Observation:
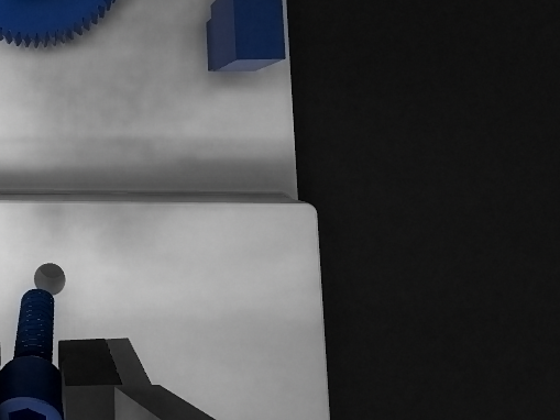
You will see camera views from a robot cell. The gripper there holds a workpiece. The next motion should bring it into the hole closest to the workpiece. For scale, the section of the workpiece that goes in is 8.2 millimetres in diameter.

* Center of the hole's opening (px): (49, 279)
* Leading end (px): (37, 300)
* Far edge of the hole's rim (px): (46, 294)
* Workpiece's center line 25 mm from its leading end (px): (28, 405)
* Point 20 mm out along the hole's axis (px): (45, 308)
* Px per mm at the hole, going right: 3.4
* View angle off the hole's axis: 19°
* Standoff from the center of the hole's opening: 16 mm
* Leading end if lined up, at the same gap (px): (46, 301)
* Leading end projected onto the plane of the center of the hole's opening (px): (42, 277)
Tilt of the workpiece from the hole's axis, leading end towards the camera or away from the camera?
Towards
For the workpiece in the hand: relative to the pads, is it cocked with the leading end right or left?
Right
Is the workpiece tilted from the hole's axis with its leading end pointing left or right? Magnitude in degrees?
Left, 5°
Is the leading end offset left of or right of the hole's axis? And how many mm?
Left, 2 mm
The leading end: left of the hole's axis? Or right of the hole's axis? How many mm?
Left, 2 mm
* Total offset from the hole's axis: 2 mm
